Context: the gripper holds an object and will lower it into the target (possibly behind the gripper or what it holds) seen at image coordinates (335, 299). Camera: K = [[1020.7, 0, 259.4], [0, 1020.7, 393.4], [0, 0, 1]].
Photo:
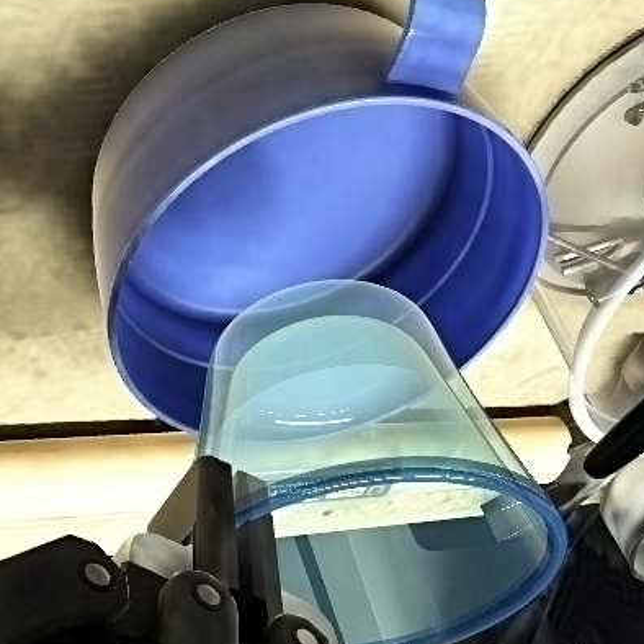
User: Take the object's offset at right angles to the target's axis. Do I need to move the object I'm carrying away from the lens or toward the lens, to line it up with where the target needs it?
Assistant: I need to move it toward the lens.
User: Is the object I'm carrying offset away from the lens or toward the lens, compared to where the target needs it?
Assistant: It's offset away from the lens.
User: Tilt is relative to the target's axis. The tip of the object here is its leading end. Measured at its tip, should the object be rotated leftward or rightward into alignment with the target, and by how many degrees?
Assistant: Leftward, 9.4°
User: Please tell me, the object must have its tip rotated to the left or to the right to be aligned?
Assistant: To the left.
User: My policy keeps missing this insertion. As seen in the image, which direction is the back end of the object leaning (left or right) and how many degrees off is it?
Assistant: Left, 9.4 degrees
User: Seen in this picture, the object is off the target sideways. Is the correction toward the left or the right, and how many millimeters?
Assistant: Toward the right, 8.4 mm
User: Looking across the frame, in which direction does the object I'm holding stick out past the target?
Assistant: To the left.
